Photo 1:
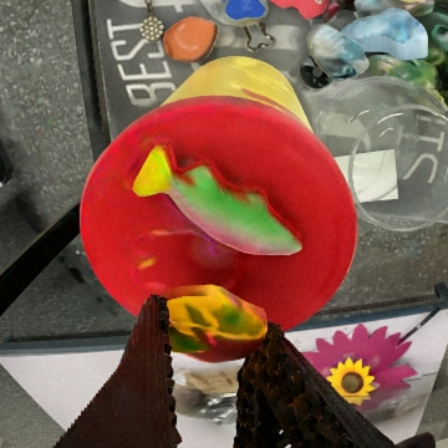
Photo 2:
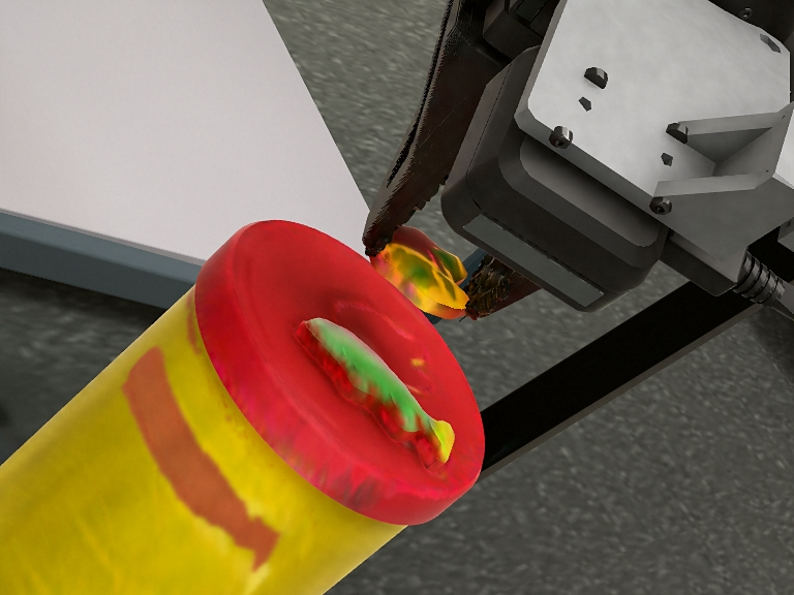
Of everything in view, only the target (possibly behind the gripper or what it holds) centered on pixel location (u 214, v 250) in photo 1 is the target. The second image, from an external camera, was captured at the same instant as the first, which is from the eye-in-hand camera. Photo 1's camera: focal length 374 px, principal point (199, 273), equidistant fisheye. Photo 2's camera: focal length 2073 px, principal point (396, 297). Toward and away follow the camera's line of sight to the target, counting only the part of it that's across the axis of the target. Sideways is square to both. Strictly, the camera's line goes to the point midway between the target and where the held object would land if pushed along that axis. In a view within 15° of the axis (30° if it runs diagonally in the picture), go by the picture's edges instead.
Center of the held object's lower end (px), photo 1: (207, 320)
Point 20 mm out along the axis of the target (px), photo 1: (208, 294)
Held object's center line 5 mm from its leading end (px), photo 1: (206, 334)
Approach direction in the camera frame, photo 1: [0.12, -0.62, 0.77]
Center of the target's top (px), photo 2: (362, 351)
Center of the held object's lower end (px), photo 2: (415, 276)
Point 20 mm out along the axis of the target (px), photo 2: (416, 303)
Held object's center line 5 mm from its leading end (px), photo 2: (428, 263)
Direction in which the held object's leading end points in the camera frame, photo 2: [-0.62, 0.63, 0.46]
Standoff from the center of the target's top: 22.3 mm
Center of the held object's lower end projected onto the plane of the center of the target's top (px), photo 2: (356, 329)
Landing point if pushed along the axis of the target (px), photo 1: (214, 269)

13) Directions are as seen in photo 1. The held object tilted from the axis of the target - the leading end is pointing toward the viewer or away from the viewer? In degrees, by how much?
0°

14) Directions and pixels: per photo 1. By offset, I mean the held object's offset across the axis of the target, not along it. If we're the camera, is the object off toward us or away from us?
away from us

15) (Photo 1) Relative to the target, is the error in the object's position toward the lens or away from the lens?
Away from the lens

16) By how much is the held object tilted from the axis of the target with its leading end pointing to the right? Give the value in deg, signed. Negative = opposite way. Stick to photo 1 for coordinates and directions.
-4

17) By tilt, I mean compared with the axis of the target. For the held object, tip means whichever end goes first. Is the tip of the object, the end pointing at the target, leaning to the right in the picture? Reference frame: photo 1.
No

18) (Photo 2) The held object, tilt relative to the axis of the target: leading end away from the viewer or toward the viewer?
Away

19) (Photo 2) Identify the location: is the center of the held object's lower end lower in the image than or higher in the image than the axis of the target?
Higher

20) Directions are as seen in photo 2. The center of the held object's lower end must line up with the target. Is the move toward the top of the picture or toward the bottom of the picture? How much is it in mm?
5.1 mm down
